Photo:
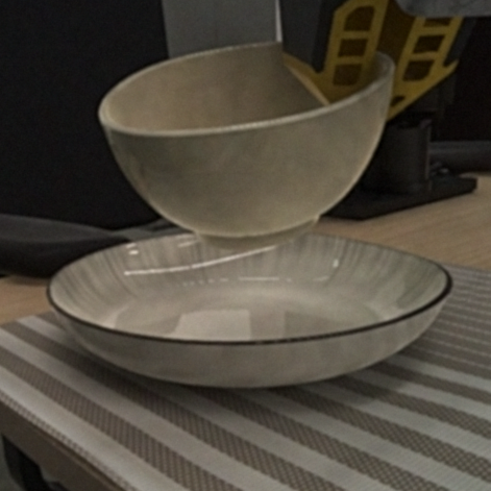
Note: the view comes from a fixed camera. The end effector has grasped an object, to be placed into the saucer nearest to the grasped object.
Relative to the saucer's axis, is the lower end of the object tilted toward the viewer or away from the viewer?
Away
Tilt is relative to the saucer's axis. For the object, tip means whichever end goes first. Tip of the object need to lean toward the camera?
Yes
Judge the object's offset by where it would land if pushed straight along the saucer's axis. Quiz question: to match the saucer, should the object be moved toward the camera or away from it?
Toward it
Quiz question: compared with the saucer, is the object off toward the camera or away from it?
Away from it
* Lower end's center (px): (255,222)
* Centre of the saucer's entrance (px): (241,274)
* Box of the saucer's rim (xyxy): [52, 234, 442, 343]
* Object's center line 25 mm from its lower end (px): (249,172)
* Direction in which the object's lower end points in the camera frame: [0.19, 0.83, 0.52]
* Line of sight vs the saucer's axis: 74°
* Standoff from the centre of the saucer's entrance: 23.3 mm
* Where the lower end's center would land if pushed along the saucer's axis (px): (256,270)
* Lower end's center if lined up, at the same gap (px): (240,225)
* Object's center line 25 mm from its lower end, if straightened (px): (254,168)
